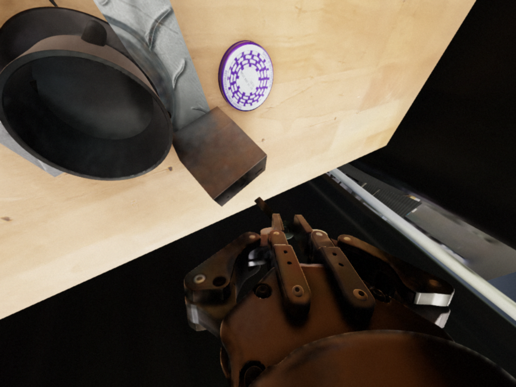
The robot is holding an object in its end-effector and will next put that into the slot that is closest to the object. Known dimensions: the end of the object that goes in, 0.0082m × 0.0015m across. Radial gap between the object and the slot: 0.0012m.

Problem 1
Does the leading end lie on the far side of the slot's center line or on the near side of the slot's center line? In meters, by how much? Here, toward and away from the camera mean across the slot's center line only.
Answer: Can't tell exactly from this view: probably between 0.0070 m to the near side and 0.0100 m to the far side. I'd look again from closer, or from another side.
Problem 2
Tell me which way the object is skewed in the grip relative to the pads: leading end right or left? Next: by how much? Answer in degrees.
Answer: 43° left
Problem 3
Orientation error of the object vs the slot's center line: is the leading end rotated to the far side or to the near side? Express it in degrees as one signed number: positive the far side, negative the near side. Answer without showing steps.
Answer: 4
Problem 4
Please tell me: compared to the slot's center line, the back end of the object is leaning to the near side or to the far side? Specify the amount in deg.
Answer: 4° to the near side
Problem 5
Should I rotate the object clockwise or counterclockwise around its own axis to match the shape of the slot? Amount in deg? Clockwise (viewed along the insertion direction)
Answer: Can't tell exactly from this view: probably between 36° clockwise and 25° counterclockwise. I'd look again from closer, or from another side.
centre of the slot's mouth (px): (243, 184)
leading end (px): (256, 198)
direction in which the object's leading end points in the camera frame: [-0.66, -0.71, 0.24]
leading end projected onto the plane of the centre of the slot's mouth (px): (244, 185)
